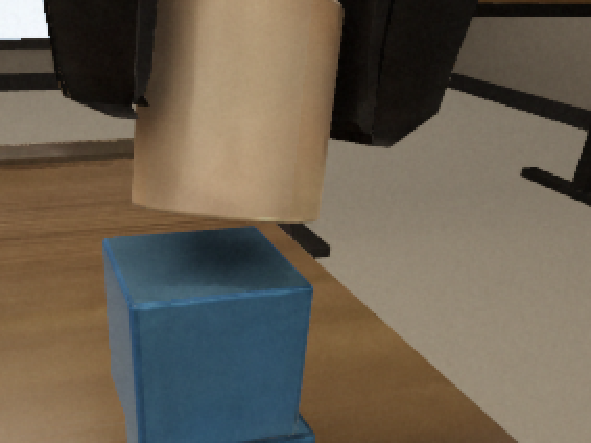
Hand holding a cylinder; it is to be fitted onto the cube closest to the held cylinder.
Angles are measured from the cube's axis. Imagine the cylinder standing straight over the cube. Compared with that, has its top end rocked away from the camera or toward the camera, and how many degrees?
Away from the camera, 14 degrees.

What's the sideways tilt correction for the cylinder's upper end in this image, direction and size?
Left, 3°

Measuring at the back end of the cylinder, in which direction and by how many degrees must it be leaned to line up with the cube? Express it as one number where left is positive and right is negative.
+3°

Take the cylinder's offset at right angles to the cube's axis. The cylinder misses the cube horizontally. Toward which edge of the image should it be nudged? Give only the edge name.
left

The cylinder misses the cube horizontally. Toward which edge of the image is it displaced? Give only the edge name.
right

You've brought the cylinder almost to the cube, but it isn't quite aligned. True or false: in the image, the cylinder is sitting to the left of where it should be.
False
